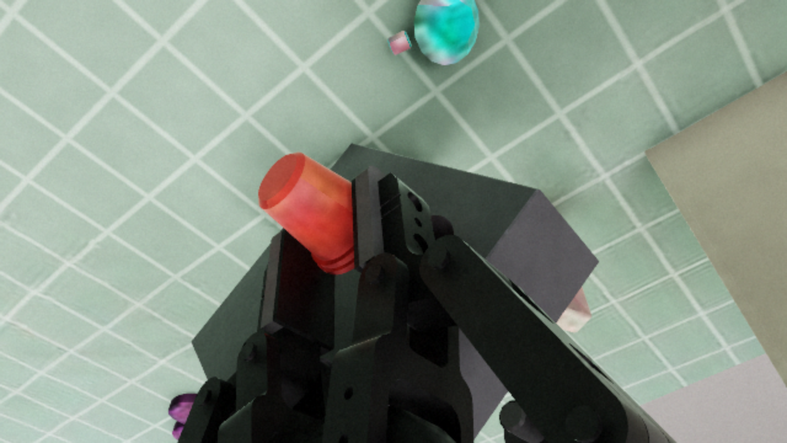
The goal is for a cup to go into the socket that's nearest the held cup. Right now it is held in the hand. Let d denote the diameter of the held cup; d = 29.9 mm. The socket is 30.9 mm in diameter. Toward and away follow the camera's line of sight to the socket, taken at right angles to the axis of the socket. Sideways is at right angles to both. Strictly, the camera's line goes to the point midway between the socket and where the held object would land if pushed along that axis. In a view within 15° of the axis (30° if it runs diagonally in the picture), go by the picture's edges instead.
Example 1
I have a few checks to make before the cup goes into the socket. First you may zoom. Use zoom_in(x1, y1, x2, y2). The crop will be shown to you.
zoom_in(230, 140, 500, 410)
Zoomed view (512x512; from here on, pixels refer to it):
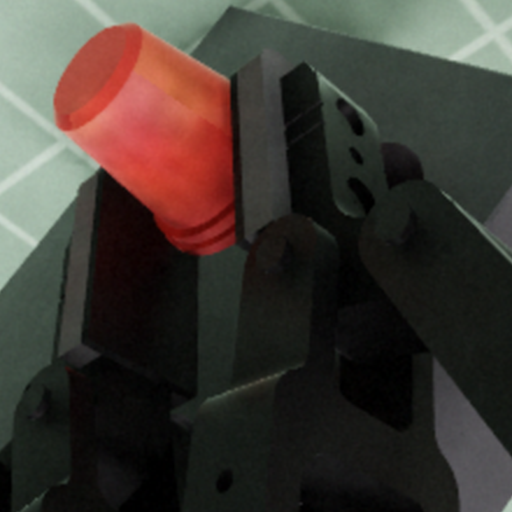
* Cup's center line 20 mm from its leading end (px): (145, 110)
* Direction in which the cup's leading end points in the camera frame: [0.64, 0.51, 0.57]

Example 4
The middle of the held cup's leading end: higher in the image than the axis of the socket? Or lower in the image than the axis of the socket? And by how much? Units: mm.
8.5 mm lower

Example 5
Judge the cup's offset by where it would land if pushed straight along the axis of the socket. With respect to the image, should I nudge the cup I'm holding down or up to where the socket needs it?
up
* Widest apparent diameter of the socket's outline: 176 px
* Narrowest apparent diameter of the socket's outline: 99 px
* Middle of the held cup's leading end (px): (232, 175)

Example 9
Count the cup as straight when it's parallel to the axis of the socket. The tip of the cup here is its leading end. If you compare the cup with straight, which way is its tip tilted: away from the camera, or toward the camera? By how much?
Away from the camera, 4.1 degrees

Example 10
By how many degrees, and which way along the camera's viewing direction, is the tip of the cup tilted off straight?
4.1° away from the camera
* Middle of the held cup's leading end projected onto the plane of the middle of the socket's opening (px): (315, 245)
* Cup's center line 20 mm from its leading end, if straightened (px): (147, 102)
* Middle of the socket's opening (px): (351, 213)

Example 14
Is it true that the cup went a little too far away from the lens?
Yes

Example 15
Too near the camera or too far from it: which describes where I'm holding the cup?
Too far from it.
